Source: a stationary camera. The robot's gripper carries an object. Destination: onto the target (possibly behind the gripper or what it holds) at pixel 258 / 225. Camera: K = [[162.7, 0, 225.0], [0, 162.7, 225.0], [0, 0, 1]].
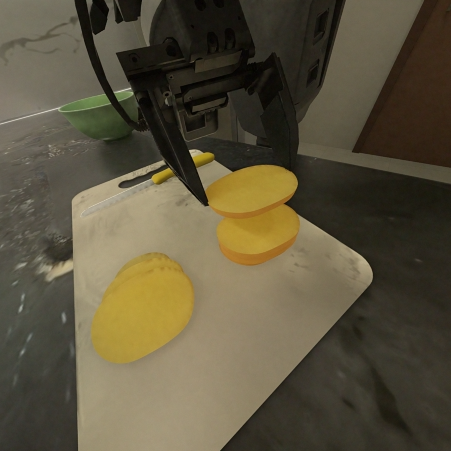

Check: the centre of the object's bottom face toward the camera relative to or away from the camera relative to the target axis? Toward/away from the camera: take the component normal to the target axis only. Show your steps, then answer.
Lower end at (251, 192), target at (258, 225)
Gap along the axis ≈ 26.2 mm
Pushed straight on, it lands at (250, 215)
Its miss has a component of 9.3 px away from the camera
Scale that way ≈ 0.84 px/mm
Offset = 9.3 / 0.84 = 11.1 mm
Answer: Away

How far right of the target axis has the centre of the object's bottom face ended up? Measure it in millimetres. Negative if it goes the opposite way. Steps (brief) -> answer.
Lower end at (251, 192), target at (258, 225)
Gap along the axis ≈ 26.2 mm
Pushed straight on, it lands at (250, 215)
Its miss has a component of 8.7 px left
Scale that way ≈ 1.16 px/mm
Offset = 8.7 / 1.16 = 7.5 mm
Answer: -7.5

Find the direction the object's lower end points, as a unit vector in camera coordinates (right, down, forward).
[0.12, 0.68, 0.73]

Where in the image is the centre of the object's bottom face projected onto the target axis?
(260, 201)
